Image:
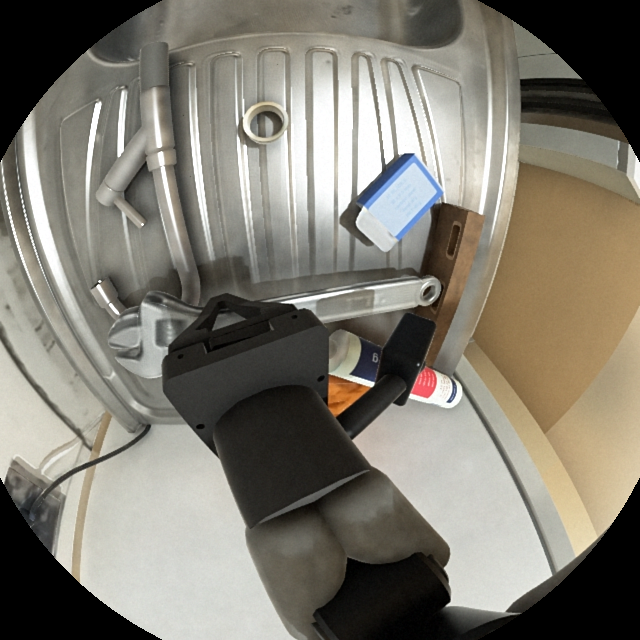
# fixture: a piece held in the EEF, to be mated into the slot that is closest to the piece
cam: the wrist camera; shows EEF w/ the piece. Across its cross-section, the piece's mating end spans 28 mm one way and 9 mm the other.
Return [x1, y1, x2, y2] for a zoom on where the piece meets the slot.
[320, 190, 470, 340]
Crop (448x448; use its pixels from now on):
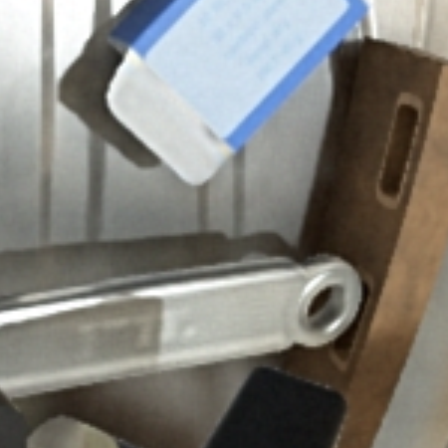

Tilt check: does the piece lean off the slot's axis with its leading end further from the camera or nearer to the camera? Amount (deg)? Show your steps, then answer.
Leading end at (354, 295)
50 mm back along its center line: (222, 316)
If it were straight, that would be at (218, 296)
The difference has a component of 2.4 px nearer to the camera
At about 1.6 px/mm, that's 2.4 / 1.6 = 1.5 mm
Its tail end leans asin(1.5 / 50) = 2° that way, so its leading end points further from the camera
So: Further, 2°

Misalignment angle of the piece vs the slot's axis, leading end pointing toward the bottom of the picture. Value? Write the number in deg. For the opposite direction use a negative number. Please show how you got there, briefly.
Leading end at (354, 295)
50 mm back along its center line: (222, 316)
If it were straight, that would be at (218, 296)
The difference has a component of 20.1 px toward the bottom of the picture
At about 3.49 px/mm, that's 20.1 / 3.49 = 5.8 mm
Its tail end leans asin(5.8 / 50) = 7° that way, so its leading end points toward the top of the picture
So: -7
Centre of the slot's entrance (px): (350, 319)
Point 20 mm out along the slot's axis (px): (301, 320)
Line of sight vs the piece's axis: 50°
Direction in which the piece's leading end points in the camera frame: [0.97, -0.17, 0.19]
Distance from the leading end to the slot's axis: 8.9 mm
